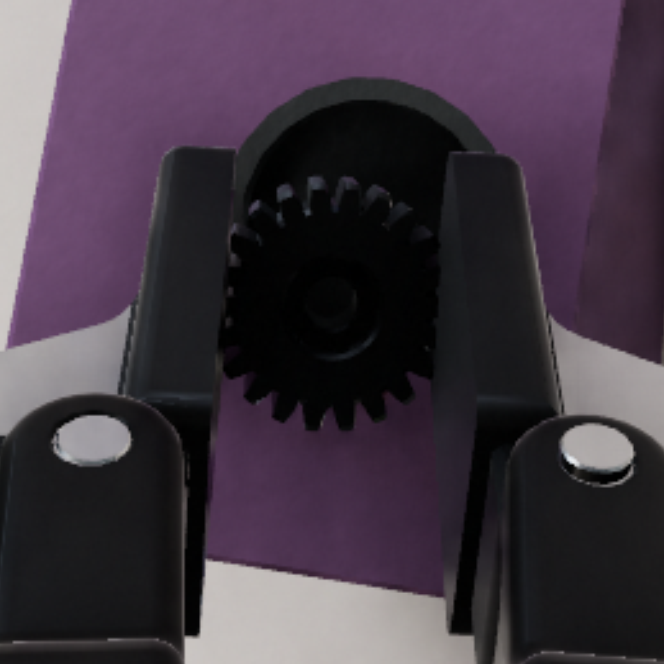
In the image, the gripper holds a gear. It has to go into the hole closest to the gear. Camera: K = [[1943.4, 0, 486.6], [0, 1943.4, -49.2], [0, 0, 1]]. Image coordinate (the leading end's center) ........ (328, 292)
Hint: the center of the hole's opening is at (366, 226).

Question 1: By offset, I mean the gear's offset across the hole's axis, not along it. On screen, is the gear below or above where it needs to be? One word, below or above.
below

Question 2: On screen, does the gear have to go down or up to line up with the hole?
Up

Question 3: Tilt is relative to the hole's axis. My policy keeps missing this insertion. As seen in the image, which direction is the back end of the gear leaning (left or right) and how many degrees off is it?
Right, 6 degrees

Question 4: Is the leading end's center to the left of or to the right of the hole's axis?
left

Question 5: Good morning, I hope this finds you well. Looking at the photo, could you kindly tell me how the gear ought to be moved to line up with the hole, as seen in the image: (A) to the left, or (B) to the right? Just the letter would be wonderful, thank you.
B

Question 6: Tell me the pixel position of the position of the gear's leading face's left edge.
(210, 293)

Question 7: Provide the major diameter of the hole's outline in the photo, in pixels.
257 px

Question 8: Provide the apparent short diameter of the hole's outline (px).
251 px

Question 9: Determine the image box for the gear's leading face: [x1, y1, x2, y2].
[210, 175, 444, 409]

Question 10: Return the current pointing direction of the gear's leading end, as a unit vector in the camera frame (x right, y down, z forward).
[-0.11, 0.06, 0.99]

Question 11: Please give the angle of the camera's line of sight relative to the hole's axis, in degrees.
3°

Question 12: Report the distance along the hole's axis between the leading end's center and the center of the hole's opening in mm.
Unclear from nearly end-on: about 0 to 11 mm. A look from the side would settle it.

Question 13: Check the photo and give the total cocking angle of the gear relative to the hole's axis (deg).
7°

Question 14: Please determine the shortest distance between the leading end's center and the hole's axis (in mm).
7 mm
